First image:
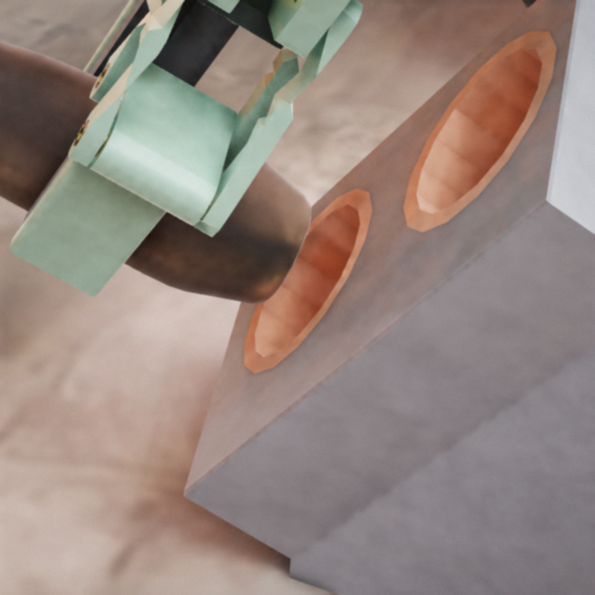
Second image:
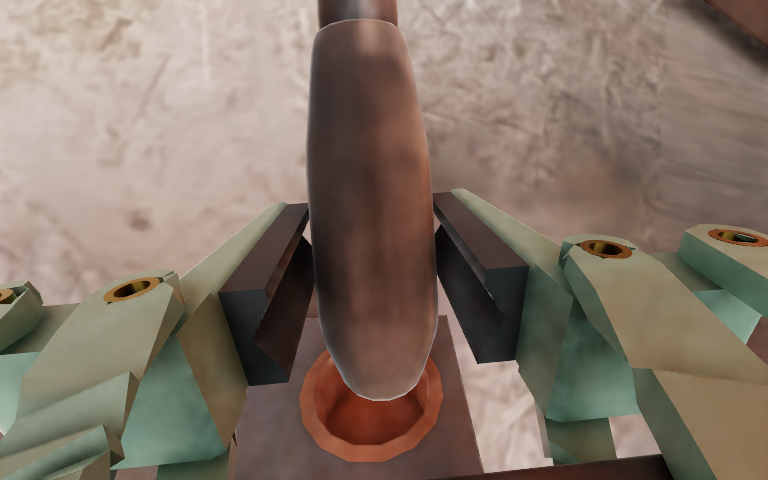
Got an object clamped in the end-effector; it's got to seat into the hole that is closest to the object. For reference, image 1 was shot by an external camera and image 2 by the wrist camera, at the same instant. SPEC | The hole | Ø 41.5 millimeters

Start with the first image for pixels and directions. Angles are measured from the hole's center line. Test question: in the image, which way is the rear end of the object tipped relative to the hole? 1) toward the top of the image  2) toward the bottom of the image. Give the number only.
2
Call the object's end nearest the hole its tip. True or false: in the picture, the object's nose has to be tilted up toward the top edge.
False
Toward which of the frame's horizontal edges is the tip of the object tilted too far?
Toward the top edge
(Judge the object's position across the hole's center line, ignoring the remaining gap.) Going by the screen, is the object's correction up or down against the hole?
The correction is down on the screen.
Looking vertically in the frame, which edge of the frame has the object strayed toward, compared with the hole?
The top edge
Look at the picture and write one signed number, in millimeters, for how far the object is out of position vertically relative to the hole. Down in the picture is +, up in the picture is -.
-2.8 mm
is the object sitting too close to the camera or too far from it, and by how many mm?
too far from the camera, 3.5 mm
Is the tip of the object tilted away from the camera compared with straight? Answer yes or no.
no
